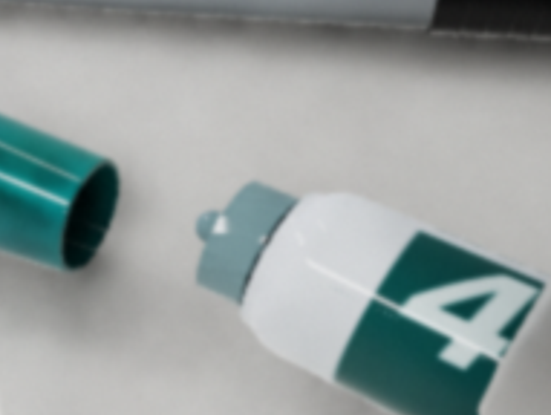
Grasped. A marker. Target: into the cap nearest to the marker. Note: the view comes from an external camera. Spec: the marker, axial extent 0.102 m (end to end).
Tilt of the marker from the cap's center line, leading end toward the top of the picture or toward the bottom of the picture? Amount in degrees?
Up, 6 degrees
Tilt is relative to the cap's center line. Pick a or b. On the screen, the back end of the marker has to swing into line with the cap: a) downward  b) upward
b
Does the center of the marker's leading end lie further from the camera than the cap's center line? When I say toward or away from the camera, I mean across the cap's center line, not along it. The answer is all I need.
No
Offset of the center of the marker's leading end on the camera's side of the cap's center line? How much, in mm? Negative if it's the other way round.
5.9
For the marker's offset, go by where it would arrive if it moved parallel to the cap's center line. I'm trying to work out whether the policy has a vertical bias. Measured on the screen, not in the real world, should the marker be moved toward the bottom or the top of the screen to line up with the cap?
Bottom
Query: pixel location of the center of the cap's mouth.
[90, 217]
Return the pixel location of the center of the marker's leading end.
[197, 220]
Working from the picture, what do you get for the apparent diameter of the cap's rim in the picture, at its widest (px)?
110 px
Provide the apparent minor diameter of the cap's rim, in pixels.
41 px
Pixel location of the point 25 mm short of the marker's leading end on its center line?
[433, 331]
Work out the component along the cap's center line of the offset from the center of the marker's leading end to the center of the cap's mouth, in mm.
14.0 mm
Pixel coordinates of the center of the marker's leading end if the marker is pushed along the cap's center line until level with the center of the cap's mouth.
[83, 181]
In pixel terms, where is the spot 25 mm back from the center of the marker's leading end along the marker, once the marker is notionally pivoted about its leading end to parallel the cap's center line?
[447, 306]
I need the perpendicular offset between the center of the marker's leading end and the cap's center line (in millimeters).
7.0 mm
